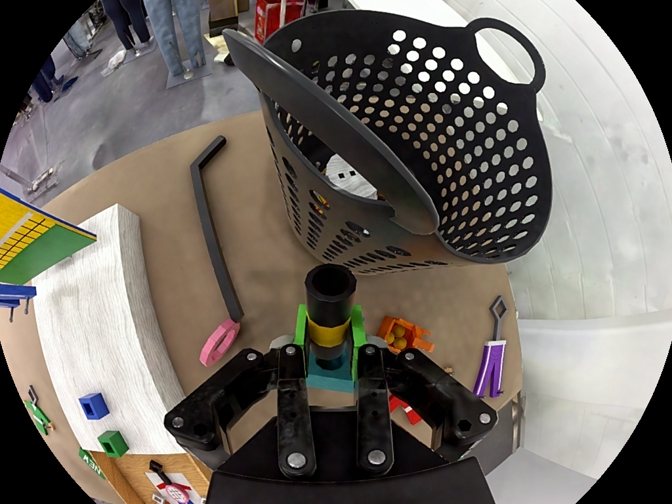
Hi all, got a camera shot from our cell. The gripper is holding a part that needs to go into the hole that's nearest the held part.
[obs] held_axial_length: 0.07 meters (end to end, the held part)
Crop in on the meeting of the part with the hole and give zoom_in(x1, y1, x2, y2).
zoom_in(230, 260, 390, 420)
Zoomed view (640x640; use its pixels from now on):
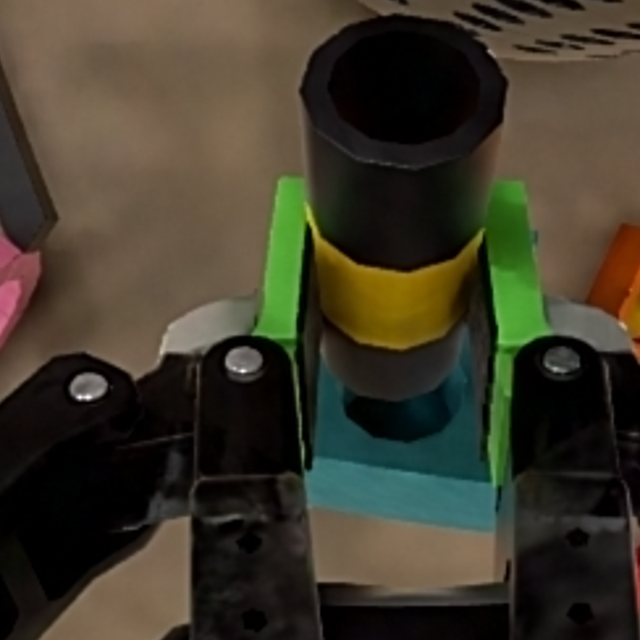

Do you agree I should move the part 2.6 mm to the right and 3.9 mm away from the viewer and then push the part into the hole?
Yes. It's already straight, so go ahead.
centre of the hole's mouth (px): [401, 383]
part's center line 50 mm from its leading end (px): [399, 178]
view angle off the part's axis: 27°
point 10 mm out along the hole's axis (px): [402, 363]
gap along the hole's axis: 29.1 mm
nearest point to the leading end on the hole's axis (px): [405, 319]
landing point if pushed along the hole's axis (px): [387, 399]
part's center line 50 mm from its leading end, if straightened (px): [397, 175]
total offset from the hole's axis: 4.7 mm
